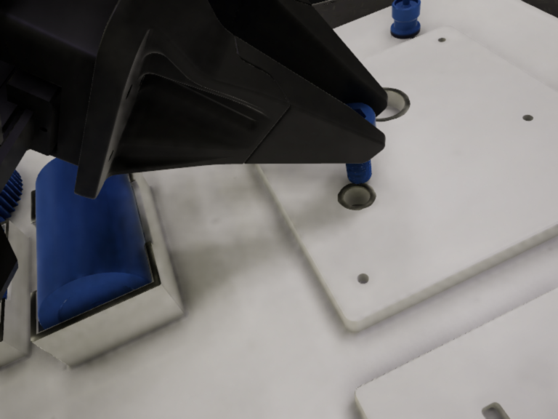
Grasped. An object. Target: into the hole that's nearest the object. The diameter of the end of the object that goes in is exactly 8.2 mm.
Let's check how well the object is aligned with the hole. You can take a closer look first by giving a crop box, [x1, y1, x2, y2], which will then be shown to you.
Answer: [300, 130, 400, 230]
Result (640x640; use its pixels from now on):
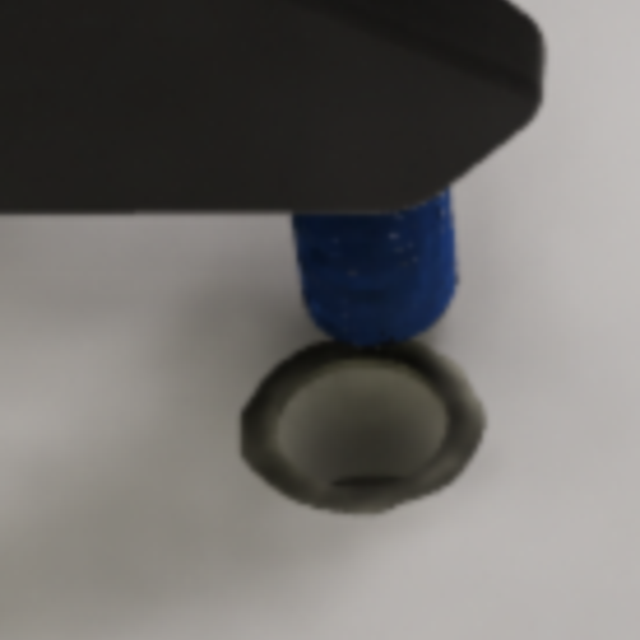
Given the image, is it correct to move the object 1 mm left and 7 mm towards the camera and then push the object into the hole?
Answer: No. Swing the object's rear end 6 degrees away from the camera, pivoting on its lower end. Then make that move, and push it straight in.
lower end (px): (379, 287)
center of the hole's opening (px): (360, 421)
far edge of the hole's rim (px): (356, 357)
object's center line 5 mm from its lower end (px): (373, 229)
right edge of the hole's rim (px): (448, 415)
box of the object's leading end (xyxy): [303, 226, 457, 350]
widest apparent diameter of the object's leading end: 156 px
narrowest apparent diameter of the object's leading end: 122 px
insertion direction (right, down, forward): [0.19, 0.63, 0.75]
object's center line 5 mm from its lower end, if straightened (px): (375, 221)
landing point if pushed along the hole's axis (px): (381, 317)
